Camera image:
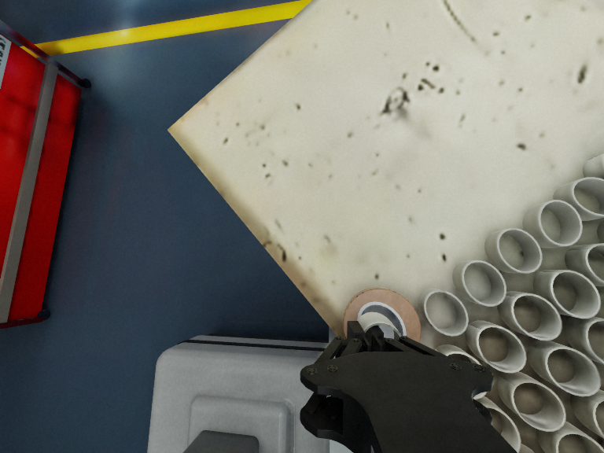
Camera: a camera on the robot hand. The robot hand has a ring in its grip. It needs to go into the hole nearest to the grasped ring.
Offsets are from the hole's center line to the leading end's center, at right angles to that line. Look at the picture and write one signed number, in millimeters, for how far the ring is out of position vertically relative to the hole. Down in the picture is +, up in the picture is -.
+2.8 mm
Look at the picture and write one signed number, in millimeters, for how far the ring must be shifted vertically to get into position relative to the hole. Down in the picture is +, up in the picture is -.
-2.8 mm
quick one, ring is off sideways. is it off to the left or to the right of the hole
to the left
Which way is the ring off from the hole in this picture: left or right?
left
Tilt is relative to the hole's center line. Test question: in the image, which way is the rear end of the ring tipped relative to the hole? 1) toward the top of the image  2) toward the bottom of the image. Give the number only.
2
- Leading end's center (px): (375,332)
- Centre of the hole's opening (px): (381,327)
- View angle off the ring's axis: 31°
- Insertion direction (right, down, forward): [0.15, 0.16, 0.98]
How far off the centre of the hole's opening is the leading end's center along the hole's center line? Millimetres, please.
Unclear from nearly end-on: about 0 to 23 mm. A look from the side would settle it.
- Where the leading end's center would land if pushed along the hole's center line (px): (374,330)
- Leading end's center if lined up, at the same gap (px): (382,328)
